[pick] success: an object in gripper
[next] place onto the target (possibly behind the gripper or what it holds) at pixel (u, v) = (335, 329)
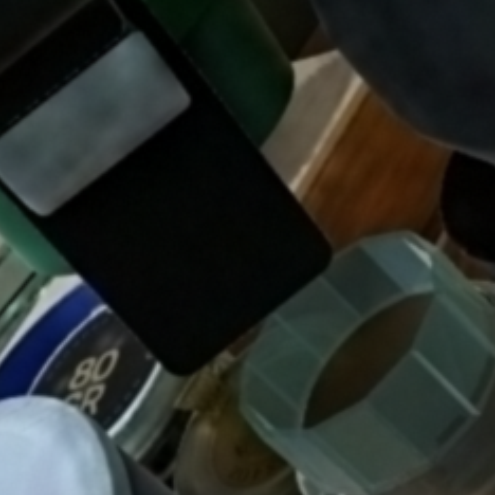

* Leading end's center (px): (157, 160)
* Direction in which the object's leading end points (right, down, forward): [0.56, 0.74, 0.37]
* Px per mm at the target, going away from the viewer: 4.0
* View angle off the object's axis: 70°
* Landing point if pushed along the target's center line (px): (336, 332)
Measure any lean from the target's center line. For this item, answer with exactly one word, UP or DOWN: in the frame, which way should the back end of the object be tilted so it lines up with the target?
DOWN
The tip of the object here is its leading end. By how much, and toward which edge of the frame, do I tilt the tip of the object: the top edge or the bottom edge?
7° toward the top edge
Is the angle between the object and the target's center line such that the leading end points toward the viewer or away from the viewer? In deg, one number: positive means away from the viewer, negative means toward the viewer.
0
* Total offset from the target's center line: 1 mm
